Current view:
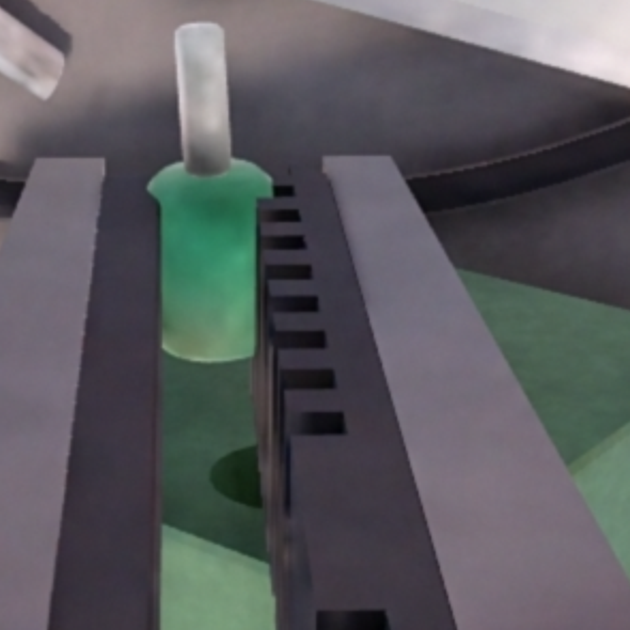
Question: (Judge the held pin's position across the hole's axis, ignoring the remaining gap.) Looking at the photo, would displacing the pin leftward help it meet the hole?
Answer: No
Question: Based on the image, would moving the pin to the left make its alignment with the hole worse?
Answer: Yes
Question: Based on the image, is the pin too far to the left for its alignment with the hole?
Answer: Yes
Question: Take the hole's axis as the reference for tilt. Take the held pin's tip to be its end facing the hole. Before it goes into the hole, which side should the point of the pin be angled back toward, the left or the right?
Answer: It should be angled back toward the left.
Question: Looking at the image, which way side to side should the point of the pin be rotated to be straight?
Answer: Left
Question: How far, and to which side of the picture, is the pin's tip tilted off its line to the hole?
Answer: 4° to the right
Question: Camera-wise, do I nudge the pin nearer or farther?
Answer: farther
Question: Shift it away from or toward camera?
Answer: Away
